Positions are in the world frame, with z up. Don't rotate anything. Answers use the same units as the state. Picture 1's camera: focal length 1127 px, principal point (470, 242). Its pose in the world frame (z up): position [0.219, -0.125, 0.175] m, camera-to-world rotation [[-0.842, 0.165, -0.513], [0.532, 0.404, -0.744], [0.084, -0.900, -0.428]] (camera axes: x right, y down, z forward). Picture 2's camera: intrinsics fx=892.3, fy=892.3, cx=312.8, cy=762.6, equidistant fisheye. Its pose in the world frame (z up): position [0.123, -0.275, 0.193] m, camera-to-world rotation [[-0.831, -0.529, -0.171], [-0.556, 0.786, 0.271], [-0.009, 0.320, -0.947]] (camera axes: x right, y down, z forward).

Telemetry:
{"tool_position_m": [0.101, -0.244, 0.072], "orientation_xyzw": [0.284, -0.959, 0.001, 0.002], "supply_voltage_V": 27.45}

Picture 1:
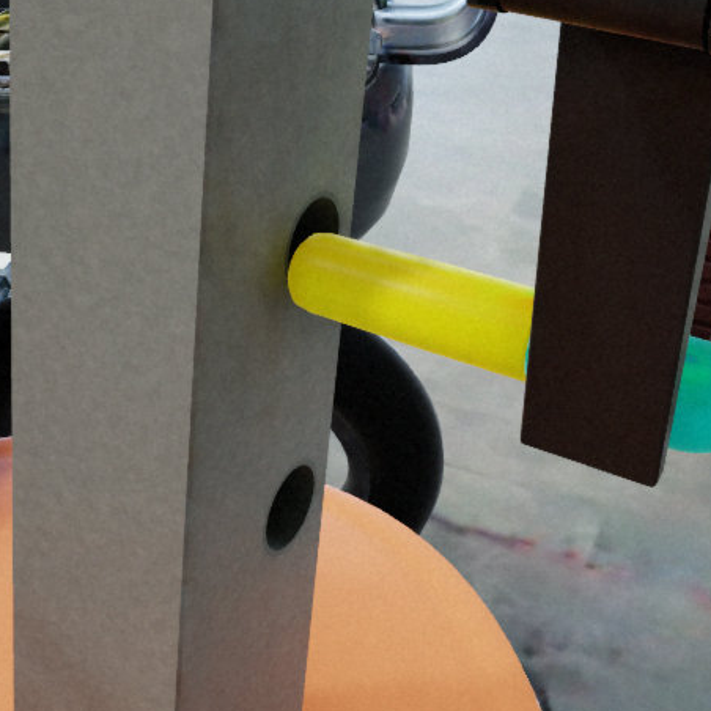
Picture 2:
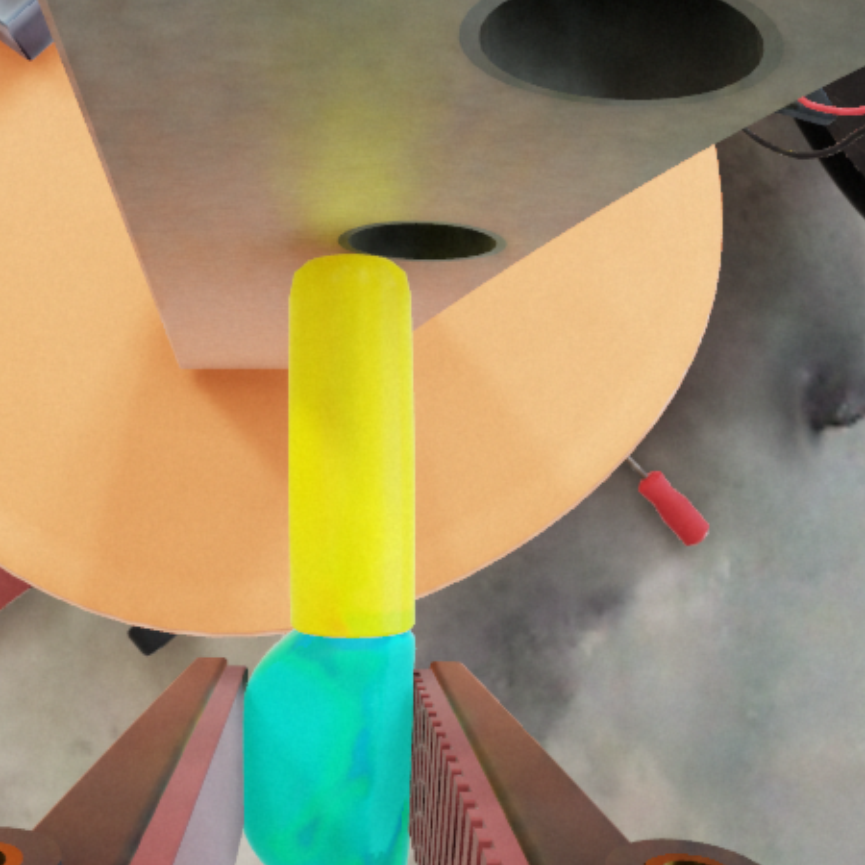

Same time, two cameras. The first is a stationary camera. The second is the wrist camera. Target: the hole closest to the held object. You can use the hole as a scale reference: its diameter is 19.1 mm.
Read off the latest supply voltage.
27.45 V

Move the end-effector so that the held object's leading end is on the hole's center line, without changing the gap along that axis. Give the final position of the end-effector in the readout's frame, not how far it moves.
[0.093, -0.249, 0.072]
